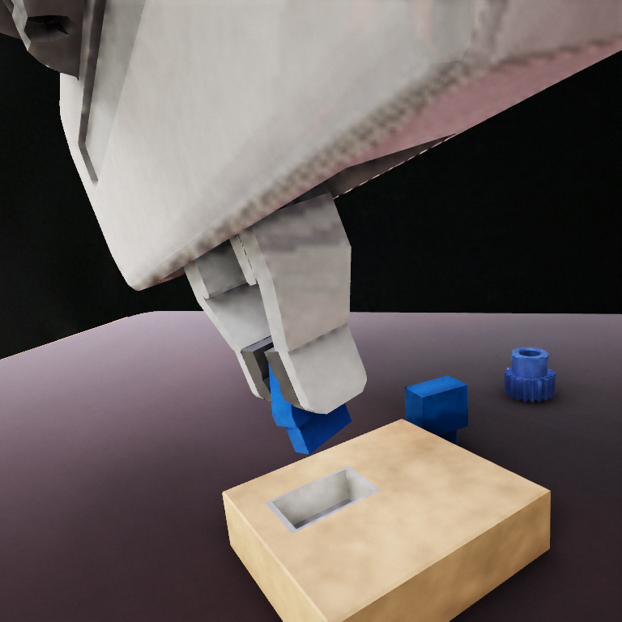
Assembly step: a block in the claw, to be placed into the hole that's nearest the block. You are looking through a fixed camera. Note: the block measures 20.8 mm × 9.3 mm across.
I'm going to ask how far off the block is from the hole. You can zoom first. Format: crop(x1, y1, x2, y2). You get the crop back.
crop(210, 402, 430, 622)
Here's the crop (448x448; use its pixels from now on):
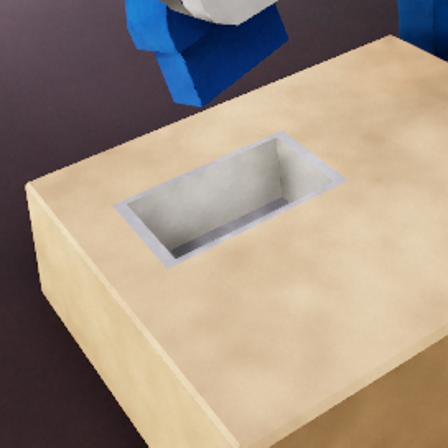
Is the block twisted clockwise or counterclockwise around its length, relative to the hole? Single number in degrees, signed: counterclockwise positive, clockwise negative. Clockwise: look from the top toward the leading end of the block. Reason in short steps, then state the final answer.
Across its leading end, its midline runs from [187, 105] to [275, 37]
Matched to the hole, that would run from [180, 103] to [283, 38]
So it's rolled about 12° counterclockwise
So: 12
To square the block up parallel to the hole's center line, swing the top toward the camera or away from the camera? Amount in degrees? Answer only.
Toward, 5 deg
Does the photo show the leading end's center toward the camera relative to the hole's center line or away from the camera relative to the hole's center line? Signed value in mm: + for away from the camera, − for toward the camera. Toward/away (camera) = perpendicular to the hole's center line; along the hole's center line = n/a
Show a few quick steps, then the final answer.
Leading end at [233, 70], hole at [230, 192]
Gap along the axis ≈ 17.4 mm
Pushed straight in, it lands at [245, 182]
Its miss has a component of 8.1 px away from the camera
Scale that way ≈ 4.23 px/mm
Offset = 8.1 / 4.23 = 1.9 mm
So: 1.9
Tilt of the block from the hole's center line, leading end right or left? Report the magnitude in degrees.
Right, 15 deg
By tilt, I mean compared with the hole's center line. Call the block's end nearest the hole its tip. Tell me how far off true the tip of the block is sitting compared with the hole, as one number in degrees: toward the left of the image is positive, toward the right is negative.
-15°
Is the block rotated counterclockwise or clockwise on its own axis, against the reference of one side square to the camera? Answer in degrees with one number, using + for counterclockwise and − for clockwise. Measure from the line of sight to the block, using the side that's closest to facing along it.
35
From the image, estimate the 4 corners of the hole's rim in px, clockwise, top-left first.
[124, 204], [276, 137], [337, 180], [175, 259]
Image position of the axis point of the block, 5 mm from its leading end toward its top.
[220, 37]
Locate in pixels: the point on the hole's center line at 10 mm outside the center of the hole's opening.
[223, 128]
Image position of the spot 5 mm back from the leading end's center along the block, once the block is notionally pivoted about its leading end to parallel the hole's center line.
[229, 36]
